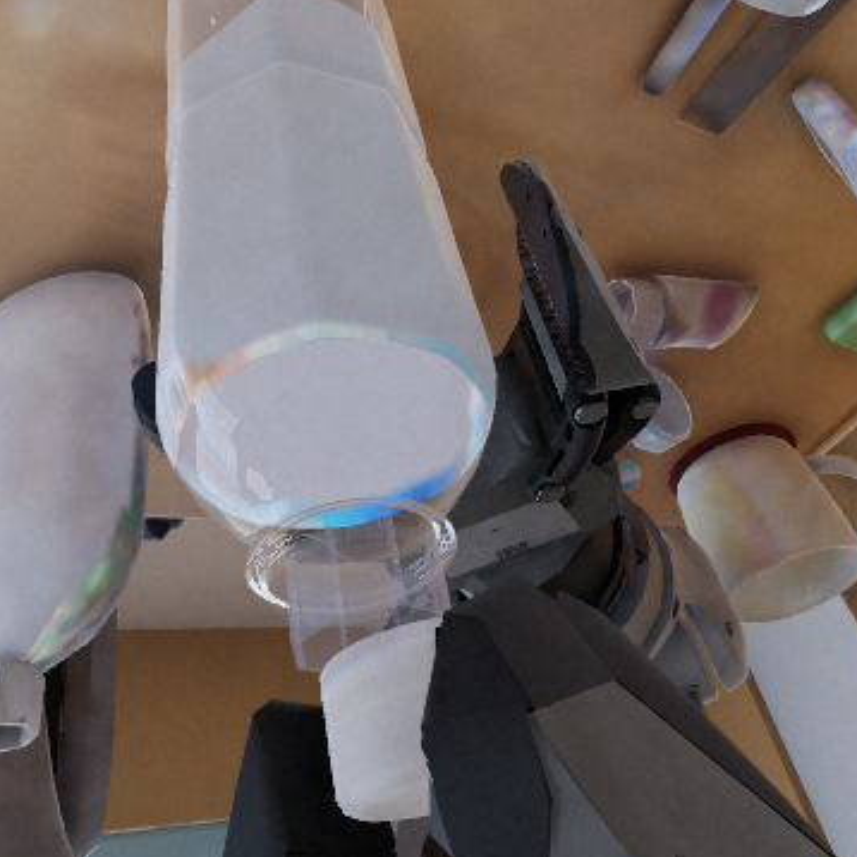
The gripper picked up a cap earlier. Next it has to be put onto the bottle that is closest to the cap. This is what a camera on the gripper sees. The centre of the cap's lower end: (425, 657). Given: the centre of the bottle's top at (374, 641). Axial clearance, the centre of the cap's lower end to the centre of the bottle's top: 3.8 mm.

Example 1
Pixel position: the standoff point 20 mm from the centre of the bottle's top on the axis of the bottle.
(396, 792)
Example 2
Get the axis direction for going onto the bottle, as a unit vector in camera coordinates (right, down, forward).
[-0.21, -0.72, 0.66]
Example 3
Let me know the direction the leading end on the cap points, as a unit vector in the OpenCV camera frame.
[-0.21, -0.76, 0.61]
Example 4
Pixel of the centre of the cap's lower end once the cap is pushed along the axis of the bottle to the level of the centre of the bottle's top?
(420, 631)
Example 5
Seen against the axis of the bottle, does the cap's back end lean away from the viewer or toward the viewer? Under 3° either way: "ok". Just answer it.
away
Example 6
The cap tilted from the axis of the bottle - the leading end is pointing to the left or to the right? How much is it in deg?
0°
